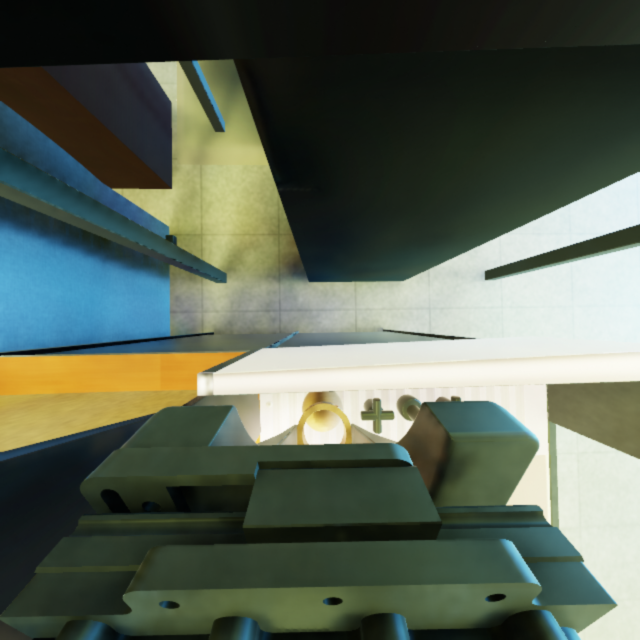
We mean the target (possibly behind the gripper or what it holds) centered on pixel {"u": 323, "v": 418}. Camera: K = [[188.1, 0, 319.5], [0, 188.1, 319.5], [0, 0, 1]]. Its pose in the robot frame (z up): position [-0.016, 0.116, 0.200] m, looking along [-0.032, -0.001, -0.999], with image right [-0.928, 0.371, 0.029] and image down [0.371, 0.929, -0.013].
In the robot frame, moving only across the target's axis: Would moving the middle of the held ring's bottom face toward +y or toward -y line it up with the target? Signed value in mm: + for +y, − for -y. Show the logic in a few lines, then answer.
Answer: Move to the right ≈ 0.3 mm, along [-0.96, 0.29, 0.00]
Move away from the viewer ≈ -0.3 mm, along [0.29, 0.96, 0.00]
y: 0.3 × 0.29 + -0.3 × 0.96 = -0.2 mm
=> -0.2
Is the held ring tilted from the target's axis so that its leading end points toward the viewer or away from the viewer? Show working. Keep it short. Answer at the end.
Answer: If it were straight, the held ring would be seen about 29° from end-on
It's seen about 12° from end-on
Its rear end leans 29 - 12 = 17° toward the viewer, so its leading end points away from the viewer
=> Away
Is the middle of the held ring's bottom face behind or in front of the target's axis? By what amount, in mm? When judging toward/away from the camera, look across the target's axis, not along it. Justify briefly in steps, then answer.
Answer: Leading end at (324, 429), target at (323, 418)
Gap along the axis ≈ 15.7 mm
Pushed straight on, it lands at (323, 419)
Its miss has a component of 0.3 px away from the viewer
Scale that way ≈ 1.13 px/mm
Offset = 0.3 / 1.13 = 0.3 mm
=> 0.3 mm behind
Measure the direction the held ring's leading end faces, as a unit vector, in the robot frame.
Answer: [0.08, 0.30, -0.95]
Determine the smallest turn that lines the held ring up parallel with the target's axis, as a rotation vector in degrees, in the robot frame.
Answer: [-17, 5, 0]
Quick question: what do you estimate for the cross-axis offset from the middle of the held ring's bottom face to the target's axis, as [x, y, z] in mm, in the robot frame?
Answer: [-0.4, -0.2, 0.0]
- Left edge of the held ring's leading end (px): (298, 431)
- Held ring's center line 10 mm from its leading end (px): (324, 432)
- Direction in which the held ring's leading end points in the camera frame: [0.01, 0.32, 0.95]
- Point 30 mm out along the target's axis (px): (325, 439)
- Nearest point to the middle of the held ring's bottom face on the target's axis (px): (324, 428)
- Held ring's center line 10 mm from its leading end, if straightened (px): (324, 436)
